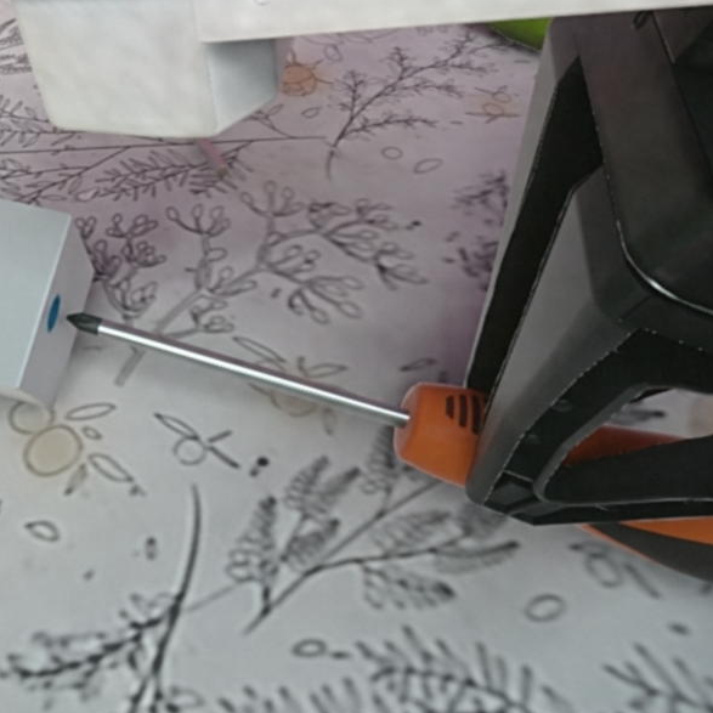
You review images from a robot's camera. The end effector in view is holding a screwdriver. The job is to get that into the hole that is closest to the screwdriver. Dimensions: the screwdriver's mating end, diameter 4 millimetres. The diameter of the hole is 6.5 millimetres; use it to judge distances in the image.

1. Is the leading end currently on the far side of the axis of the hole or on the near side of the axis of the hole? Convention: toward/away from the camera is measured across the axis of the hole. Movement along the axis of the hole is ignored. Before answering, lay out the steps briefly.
Leading end at [66, 316], hole at [53, 313]
Gap along the axis ≈ 0.3 mm
Pushed straight in, it lands at [65, 316]
Its miss has a component of 12.1 px to the far side
Scale that way ≈ 1.06 px/mm
Offset = 12.1 / 1.06 = 11.4 mm
Final answer: far side
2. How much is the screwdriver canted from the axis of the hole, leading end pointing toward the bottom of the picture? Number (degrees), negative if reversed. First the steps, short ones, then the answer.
Leading end at [66, 316]
50 mm back along its center line: [297, 387]
If it were straight, that would be at [300, 377]
The difference has a component of 10.8 px toward the bottom of the picture
At about 4.94 px/mm, that's 10.8 / 4.94 = 2.2 mm
Its rear end leans asin(2.2 / 50) = 3° that way, so its leading end points toward the top of the picture
Final answer: -3
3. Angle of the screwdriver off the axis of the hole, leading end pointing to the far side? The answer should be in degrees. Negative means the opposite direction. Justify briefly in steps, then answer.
If it were straight, the screwdriver would be seen about 78° from end-on
It's seen about 79° from end-on
Its rear end leans 79 - 78 = 1° to the far side, so its leading end points to the near side
Final answer: -1
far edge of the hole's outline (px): [57, 314]
